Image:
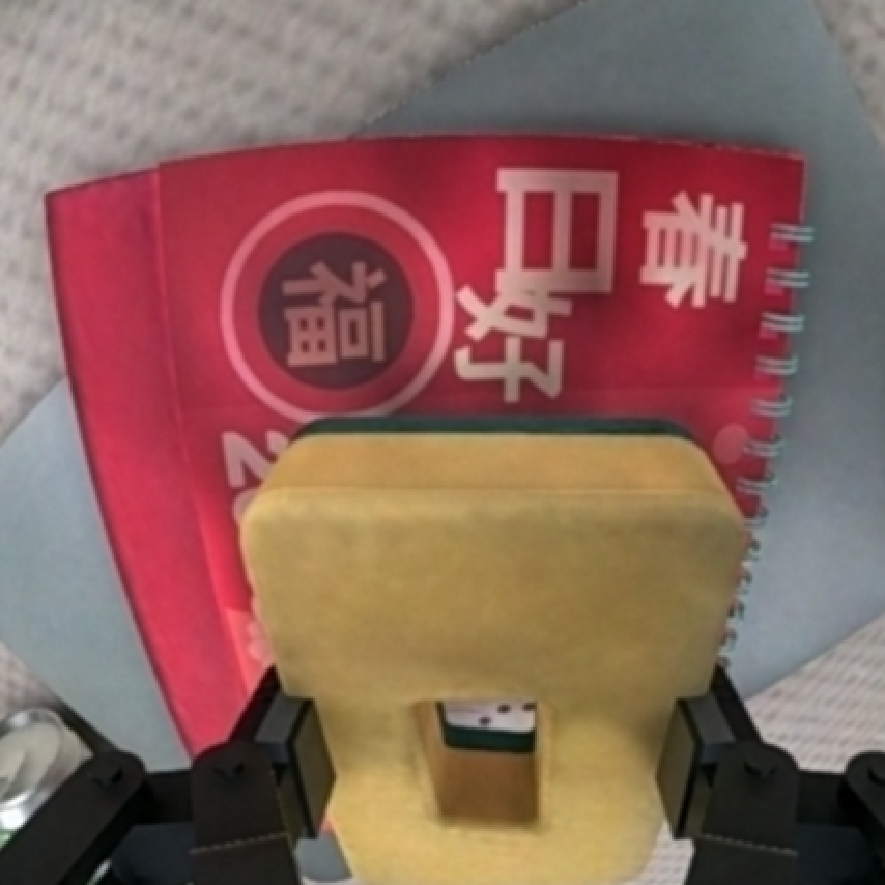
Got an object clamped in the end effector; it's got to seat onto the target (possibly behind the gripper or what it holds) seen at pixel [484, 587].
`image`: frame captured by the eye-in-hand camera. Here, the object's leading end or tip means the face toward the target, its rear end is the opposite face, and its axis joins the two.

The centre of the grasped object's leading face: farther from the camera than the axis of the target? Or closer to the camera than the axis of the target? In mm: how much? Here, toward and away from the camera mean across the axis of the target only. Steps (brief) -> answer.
Leading end at [493, 663], target at [484, 587]
Gap along the axis ≈ 30.5 mm
Pushed straight on, it lands at [482, 582]
Its miss has a component of 5.2 px closer to the camera
Scale that way ≈ 3.26 px/mm
Offset = 5.2 / 3.26 = 1.6 mm
=> 1.6 mm closer
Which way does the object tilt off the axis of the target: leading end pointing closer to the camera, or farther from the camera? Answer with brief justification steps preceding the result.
If it were straight, the object would be seen about 42° from end-on
It's seen about 44° from end-on
Its rear end leans 44 - 42 = 2° farther from the camera, so its leading end points closer to the camera
=> Closer
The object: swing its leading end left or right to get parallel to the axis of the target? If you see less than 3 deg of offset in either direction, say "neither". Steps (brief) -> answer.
Leading end at [493, 663]
20 mm back along its center line: [493, 736]
If it were straight, that would be at [503, 732]
The difference has a component of 11.0 px left
At about 5.34 px/mm, that's 11.0 / 5.34 = 2.1 mm
Its rear end leans asin(2.1 / 20) = 6° that way, so its leading end points right
=> Left
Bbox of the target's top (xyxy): [146, 154, 805, 830]
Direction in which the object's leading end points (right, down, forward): [0.00, -0.46, 0.89]
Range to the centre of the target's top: 16.3 cm
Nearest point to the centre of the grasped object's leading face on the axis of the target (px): [496, 668]
